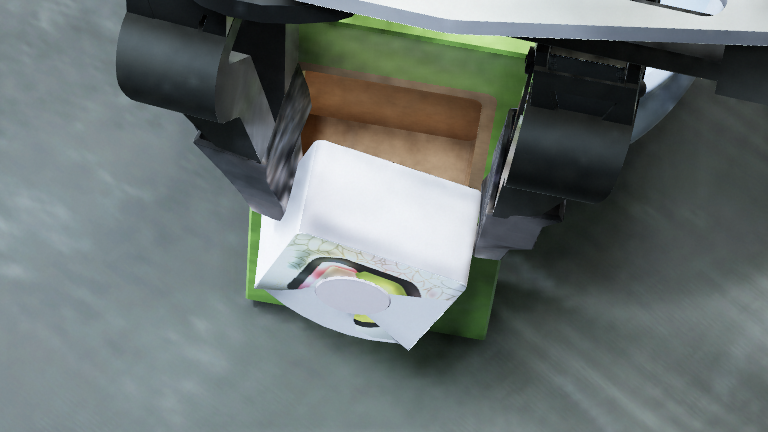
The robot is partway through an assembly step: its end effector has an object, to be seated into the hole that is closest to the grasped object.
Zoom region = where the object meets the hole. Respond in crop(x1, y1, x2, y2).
crop(220, 0, 610, 390)
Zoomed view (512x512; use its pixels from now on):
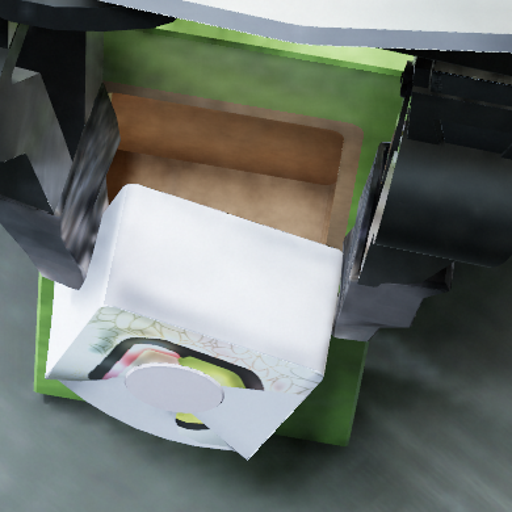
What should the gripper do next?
Roll the object 16° anticlockwise, as seen from its rear end. Then push it straight in.
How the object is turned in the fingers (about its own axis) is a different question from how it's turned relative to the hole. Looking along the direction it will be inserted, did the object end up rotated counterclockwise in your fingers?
No
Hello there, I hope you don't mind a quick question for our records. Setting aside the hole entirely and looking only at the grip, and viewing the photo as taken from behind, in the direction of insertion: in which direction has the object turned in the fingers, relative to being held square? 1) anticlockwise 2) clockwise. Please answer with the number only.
2
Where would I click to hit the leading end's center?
(197, 265)
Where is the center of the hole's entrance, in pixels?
(216, 175)
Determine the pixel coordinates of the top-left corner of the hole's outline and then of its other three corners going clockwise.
(102, 90), (345, 132), (323, 256), (93, 216)
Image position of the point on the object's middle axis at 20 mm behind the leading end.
(176, 375)
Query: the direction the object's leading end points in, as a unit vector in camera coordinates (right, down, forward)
[0.16, -0.87, 0.47]
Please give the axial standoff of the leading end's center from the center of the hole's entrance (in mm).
17 mm
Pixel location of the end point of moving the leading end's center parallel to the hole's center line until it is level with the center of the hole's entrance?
(214, 176)
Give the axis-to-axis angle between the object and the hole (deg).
0°
